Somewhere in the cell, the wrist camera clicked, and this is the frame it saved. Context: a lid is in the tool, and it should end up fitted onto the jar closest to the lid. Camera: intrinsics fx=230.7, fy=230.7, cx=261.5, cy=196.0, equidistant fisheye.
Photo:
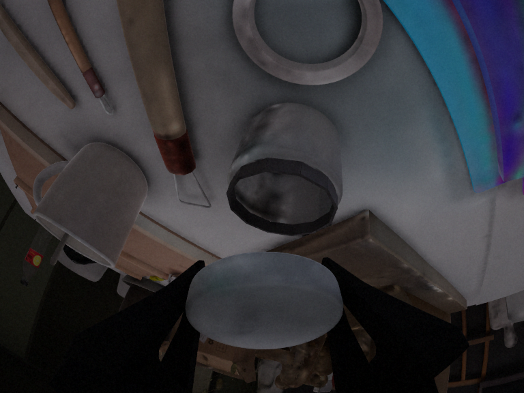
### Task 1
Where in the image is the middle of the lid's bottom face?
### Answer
[264, 301]
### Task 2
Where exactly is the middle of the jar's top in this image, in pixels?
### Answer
[280, 209]
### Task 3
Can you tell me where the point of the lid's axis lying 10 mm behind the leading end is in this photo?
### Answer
[264, 323]
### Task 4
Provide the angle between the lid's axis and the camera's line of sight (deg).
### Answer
59°
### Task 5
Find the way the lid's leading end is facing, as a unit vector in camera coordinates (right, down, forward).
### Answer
[-0.01, -0.54, 0.84]
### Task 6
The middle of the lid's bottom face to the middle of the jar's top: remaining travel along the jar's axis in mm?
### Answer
44.6 mm
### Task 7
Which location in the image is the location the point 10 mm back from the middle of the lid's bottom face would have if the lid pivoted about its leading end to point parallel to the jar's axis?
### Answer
[259, 325]
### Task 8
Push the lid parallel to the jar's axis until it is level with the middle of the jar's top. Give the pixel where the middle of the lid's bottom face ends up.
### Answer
[281, 211]
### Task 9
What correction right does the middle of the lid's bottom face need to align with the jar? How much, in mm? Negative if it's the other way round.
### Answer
-0.6
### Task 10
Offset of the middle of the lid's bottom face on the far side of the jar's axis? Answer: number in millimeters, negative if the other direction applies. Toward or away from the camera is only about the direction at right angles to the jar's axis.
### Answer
2.3
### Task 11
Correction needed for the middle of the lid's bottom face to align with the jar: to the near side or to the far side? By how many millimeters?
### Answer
Near side, 2.3 mm
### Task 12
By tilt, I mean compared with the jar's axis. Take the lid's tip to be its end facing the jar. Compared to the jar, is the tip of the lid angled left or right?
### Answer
Left.
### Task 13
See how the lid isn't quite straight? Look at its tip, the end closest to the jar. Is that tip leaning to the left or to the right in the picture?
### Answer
Left
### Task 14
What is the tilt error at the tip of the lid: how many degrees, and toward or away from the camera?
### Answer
22° away from the camera
